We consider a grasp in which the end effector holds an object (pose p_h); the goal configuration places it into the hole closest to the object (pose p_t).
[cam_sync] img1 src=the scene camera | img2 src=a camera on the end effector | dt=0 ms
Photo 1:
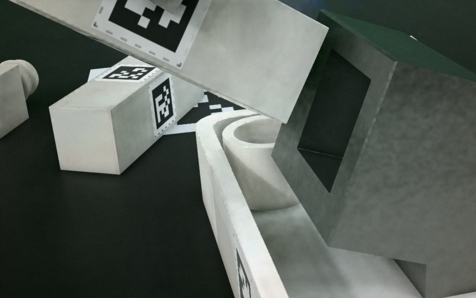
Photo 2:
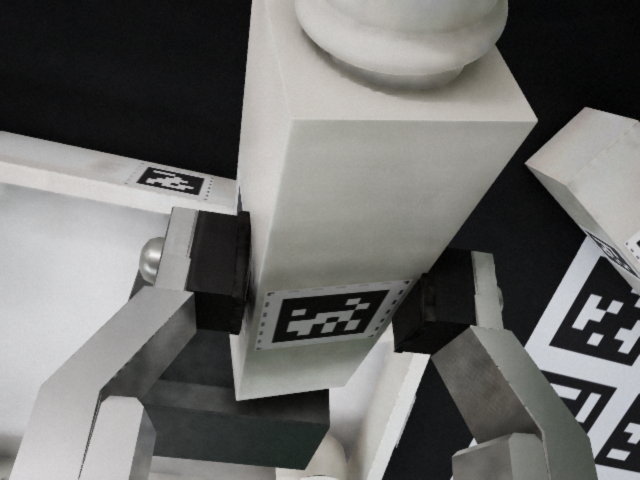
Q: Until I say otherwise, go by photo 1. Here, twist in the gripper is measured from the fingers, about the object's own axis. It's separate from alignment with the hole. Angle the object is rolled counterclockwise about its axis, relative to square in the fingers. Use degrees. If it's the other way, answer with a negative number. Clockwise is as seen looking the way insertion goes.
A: 13
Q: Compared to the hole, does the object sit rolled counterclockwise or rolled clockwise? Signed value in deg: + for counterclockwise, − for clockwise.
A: 13
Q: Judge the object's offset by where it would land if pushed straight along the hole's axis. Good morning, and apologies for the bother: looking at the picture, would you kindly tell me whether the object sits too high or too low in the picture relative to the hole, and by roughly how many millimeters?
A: Too high, by 10.0 mm
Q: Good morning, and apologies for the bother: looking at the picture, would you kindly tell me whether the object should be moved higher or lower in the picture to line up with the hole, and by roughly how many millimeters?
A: Lower, by 10.0 mm
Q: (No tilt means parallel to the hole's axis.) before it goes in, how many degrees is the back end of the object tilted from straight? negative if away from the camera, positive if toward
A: +6°
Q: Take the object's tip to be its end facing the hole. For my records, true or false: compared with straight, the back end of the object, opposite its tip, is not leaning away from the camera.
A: True
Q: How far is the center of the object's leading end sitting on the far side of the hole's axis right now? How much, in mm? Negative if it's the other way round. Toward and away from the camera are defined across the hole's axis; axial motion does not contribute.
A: 19.2
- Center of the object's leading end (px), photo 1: (286, 71)
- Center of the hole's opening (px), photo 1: (330, 117)
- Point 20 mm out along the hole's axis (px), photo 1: (265, 101)
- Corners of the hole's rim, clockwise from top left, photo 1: (331, 47), (371, 79), (329, 193), (296, 148)
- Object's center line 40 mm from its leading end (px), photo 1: (170, 14)
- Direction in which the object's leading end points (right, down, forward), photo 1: [0.84, 0.36, 0.40]
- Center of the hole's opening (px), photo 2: (208, 334)
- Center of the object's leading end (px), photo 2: (283, 341)
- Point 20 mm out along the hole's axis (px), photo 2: (216, 292)
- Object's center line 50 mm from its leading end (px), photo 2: (316, 247)
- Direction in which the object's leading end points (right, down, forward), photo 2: [-0.19, 0.55, 0.82]
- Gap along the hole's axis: 9.5 mm
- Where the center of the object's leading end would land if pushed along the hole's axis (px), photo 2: (277, 359)
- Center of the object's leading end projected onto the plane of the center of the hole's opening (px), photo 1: (314, 78)
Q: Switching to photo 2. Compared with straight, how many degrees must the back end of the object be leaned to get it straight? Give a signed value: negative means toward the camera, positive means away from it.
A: +12°
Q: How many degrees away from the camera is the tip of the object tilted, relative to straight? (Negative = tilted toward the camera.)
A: 12°
